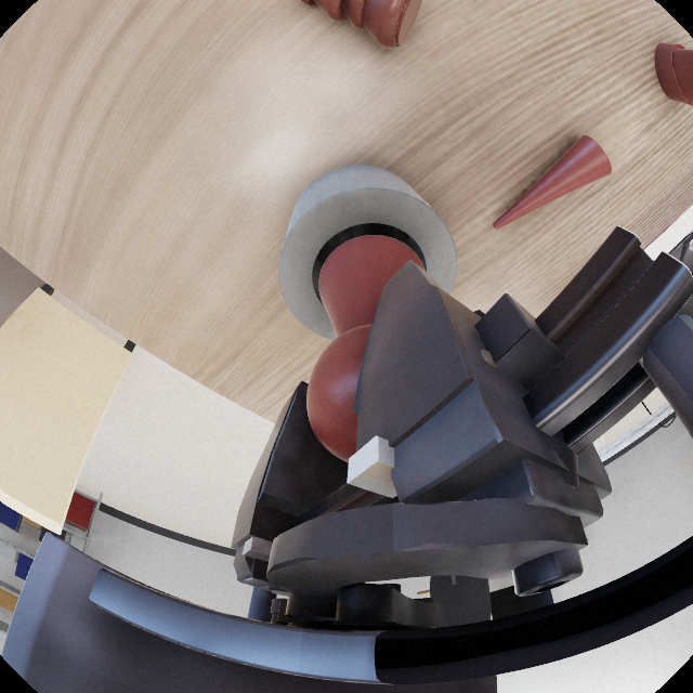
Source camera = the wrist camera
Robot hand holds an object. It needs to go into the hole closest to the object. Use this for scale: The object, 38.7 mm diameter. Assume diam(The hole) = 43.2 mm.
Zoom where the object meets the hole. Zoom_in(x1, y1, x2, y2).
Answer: zoom_in(260, 190, 470, 400)
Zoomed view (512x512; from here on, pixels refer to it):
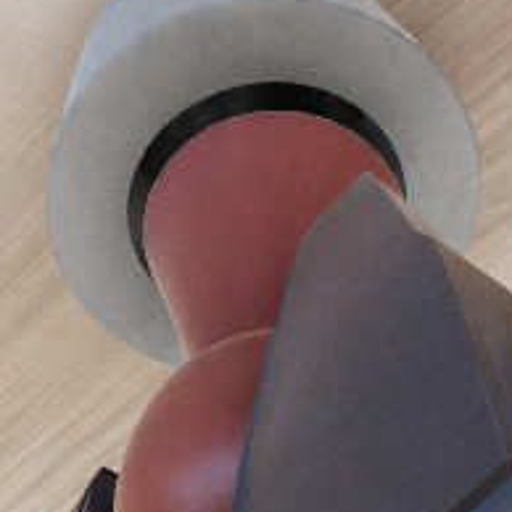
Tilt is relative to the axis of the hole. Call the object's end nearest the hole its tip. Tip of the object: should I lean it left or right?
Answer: Left.
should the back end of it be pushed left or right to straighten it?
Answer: right
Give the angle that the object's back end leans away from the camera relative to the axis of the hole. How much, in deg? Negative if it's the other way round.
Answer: -4
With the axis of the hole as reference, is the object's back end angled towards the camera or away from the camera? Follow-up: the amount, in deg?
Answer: 4° towards
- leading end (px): (275, 229)
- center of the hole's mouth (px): (269, 215)
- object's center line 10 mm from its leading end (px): (278, 262)
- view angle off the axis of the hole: 30°
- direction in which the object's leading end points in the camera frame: [0.02, -0.63, 0.78]
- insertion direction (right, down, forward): [-0.05, -0.66, 0.75]
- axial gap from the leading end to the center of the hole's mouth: 4.1 mm
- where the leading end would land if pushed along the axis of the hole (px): (272, 216)
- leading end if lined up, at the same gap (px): (272, 228)
